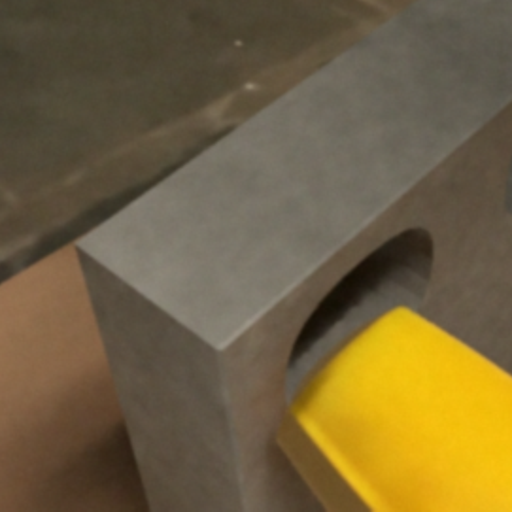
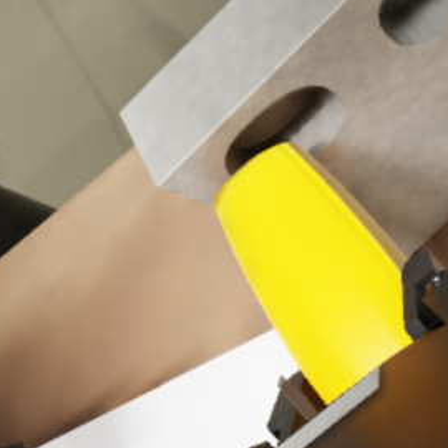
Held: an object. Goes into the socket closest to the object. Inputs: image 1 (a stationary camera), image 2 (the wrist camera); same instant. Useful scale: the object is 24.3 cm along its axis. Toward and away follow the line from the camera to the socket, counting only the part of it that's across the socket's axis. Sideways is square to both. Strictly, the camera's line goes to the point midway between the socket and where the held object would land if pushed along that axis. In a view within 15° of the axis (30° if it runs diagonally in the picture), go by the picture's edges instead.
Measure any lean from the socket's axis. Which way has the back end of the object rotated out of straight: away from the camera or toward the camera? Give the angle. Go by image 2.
Away from the camera, 13°

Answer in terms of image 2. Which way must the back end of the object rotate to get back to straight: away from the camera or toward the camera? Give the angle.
Toward the camera, 13°

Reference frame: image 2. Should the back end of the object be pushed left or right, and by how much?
Left, 3°

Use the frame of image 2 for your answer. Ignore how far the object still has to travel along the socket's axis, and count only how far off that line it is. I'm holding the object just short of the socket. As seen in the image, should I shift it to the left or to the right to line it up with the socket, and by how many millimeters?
To the right, 11.0 mm

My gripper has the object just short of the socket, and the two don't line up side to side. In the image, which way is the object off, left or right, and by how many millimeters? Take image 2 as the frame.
Left, 11.0 mm

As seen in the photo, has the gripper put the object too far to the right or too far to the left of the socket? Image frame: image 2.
It has put it too far to the left.
